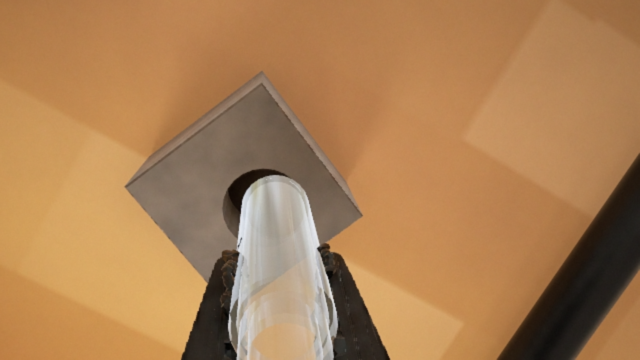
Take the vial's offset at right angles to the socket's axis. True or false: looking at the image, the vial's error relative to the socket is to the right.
True
